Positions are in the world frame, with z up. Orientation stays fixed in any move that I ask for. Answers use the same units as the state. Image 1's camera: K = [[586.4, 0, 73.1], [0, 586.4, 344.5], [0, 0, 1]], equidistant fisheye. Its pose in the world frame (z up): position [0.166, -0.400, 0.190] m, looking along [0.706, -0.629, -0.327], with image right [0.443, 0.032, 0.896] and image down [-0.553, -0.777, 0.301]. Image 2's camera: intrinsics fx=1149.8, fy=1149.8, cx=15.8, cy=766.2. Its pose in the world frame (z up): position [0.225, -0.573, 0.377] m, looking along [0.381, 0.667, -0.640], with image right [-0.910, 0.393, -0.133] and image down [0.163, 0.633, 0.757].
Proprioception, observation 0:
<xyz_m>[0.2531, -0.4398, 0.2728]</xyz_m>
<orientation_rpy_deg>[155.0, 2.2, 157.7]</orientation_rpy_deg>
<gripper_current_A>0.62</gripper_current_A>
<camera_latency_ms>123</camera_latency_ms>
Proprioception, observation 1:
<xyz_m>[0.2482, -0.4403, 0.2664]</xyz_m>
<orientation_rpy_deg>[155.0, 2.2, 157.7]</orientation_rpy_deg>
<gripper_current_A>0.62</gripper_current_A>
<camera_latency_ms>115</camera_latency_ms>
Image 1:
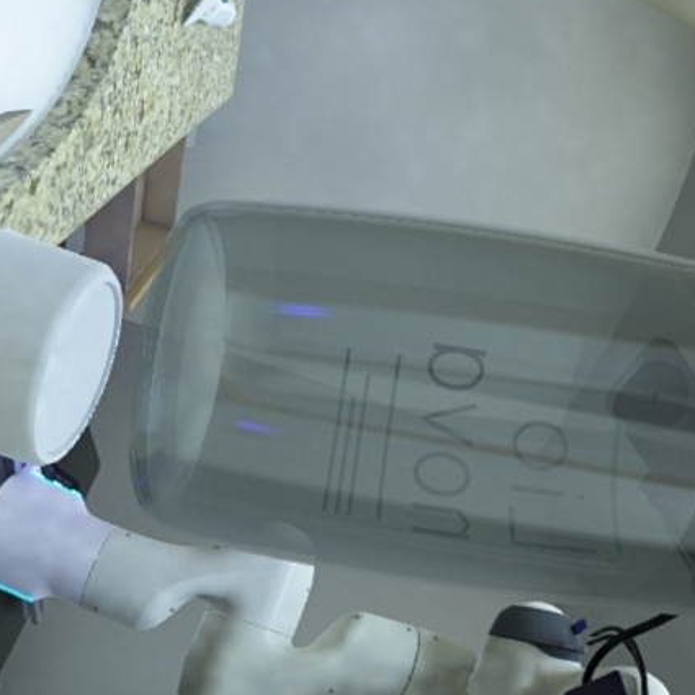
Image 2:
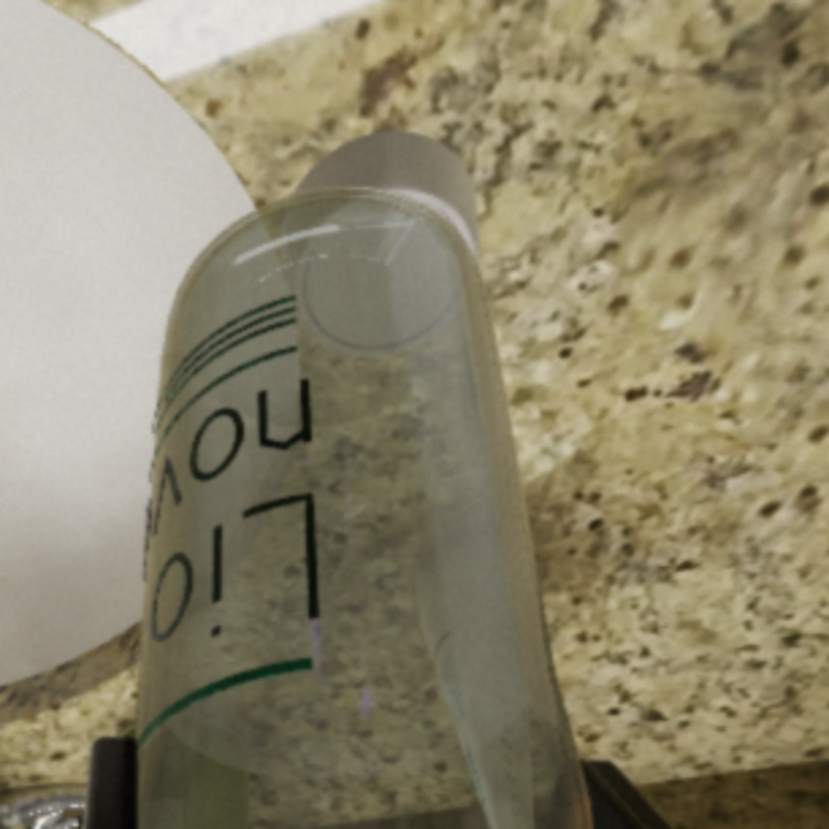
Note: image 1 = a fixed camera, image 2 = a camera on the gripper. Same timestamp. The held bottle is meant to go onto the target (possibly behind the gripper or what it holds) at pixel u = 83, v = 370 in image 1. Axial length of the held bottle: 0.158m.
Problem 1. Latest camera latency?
115 ms

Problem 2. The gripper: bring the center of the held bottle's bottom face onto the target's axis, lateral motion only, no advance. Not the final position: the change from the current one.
[-0.0117, 0.0021, 0.0000]

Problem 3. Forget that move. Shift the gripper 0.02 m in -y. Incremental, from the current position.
[0.0000, -0.0200, 0.0000]
